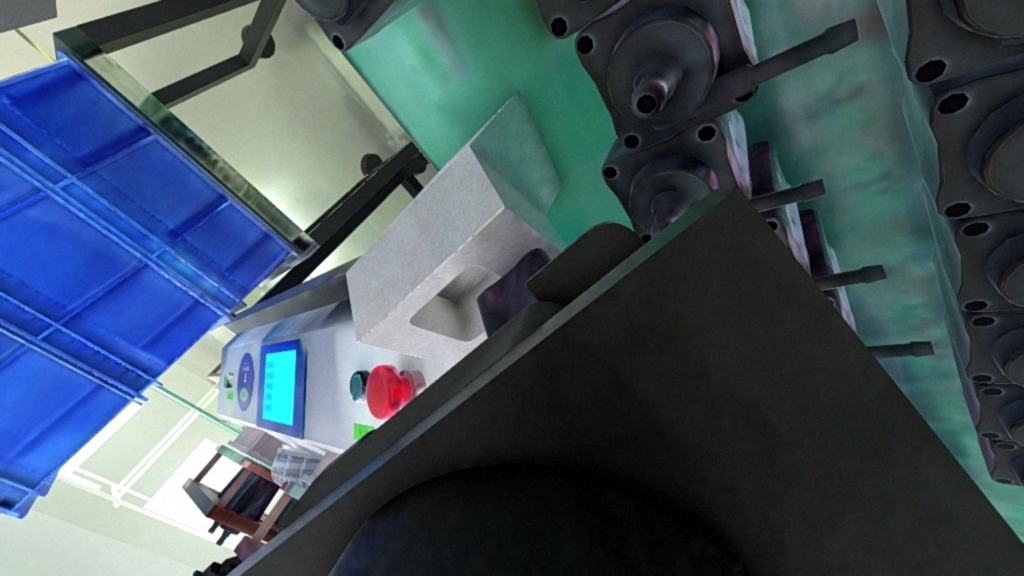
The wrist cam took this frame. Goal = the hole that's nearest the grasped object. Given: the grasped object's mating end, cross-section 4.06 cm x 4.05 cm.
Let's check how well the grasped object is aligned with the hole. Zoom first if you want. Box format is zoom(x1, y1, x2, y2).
zoom(280, 156, 700, 576)
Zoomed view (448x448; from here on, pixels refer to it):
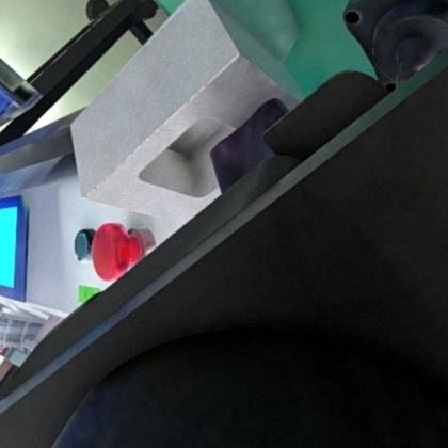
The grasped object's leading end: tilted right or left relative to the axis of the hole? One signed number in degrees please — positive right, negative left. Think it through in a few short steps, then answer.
Leading end at (264, 142)
10 mm back along its center line: (273, 158)
If it were straight, that would be at (274, 159)
The difference has a component of 0.3 px left
At about 2.4 px/mm, that's 0.3 / 2.4 = 0.1 mm
Its rear end leans asin(0.1 / 10) = 1° that way, so its leading end points right
Answer: 1
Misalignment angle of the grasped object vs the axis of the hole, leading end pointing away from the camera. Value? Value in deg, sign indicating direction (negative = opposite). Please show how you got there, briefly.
Leading end at (264, 142)
10 mm back along its center line: (273, 158)
If it were straight, that would be at (274, 159)
The difference has a component of 1.1 px closer to the camera
At about 1.28 px/mm, that's 1.1 / 1.28 = 0.9 mm
Its rear end leans asin(0.9 / 10) = 5° that way, so its leading end points farther from the camera
Answer: 5
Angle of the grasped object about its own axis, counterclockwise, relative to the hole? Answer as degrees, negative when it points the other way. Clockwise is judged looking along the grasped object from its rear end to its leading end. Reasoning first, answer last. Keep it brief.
Across its leading end, its midline runs from (232, 168) to (298, 114)
Matched to the hole, that would run from (233, 168) to (298, 113)
So it's rolled about 1° clockwise
Answer: -1
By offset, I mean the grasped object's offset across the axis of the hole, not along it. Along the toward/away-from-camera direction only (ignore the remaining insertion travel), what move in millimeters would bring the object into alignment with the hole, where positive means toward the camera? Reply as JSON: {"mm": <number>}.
{"mm": -2.6}
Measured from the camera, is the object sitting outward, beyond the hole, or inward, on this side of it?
Inward
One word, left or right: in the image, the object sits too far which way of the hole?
right
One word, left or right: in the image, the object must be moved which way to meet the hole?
left
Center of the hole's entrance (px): (203, 161)
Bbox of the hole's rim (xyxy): [132, 111, 267, 200]
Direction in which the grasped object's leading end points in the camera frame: [-0.33, -0.68, 0.65]
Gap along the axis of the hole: 6.2 mm
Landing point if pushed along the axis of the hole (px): (259, 132)
